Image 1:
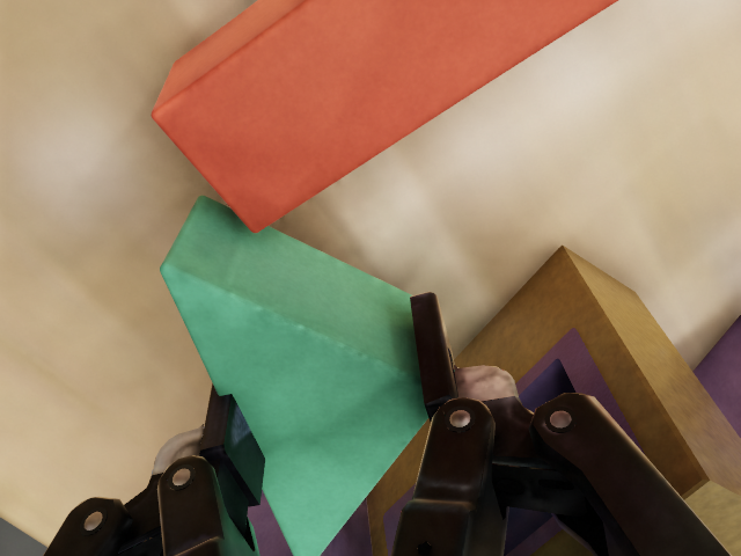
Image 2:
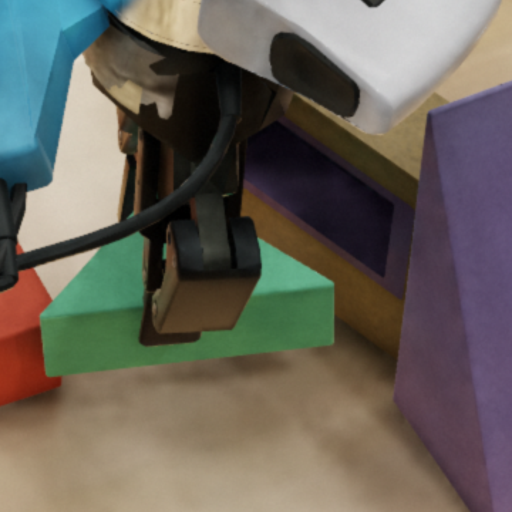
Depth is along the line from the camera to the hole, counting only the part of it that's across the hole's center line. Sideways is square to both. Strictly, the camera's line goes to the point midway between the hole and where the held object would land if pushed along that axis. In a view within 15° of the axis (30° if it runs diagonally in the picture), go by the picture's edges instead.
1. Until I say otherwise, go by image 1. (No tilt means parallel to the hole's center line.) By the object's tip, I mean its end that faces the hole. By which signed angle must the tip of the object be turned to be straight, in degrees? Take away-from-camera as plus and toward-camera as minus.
+10°
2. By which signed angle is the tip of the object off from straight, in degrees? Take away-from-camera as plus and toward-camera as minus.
-10°
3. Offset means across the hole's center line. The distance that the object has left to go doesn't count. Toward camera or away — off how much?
9.4 mm away from the camera.
